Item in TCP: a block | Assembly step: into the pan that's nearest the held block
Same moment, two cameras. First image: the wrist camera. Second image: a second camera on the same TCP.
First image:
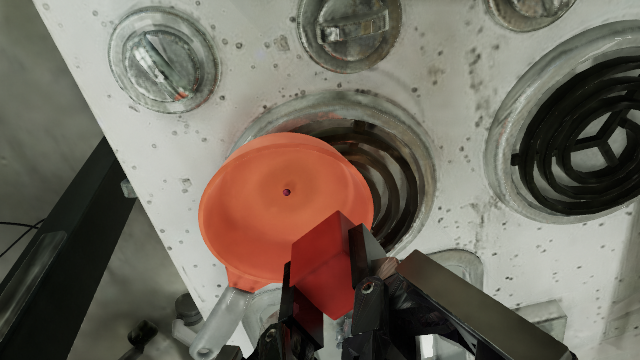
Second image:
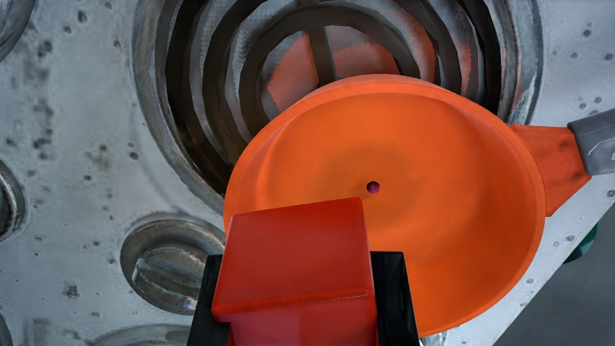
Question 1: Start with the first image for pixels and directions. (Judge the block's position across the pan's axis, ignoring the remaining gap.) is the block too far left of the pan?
no

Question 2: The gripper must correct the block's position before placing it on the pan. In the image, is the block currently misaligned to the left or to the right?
To the right

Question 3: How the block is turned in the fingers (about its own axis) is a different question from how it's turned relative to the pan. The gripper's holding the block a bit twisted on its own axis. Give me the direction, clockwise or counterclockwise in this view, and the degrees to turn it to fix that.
Clockwise, 8°

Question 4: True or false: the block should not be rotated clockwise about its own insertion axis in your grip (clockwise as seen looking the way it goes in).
False

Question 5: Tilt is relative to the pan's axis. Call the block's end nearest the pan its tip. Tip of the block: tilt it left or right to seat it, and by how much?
Left by 5°

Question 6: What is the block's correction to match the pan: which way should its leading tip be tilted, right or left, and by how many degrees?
Left, 5 degrees
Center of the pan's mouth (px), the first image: (287, 220)
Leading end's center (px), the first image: (334, 244)
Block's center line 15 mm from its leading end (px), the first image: (336, 265)
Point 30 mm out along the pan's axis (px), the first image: (290, 260)
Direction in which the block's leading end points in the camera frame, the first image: [-0.02, -0.52, 0.85]
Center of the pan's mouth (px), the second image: (379, 231)
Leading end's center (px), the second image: (307, 250)
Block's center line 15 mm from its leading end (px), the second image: (305, 298)
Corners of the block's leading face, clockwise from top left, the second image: (230, 212), (361, 193), (376, 285), (260, 299)
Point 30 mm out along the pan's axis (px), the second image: (384, 308)
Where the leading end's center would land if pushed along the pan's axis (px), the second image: (313, 199)
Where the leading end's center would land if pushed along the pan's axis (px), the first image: (328, 215)
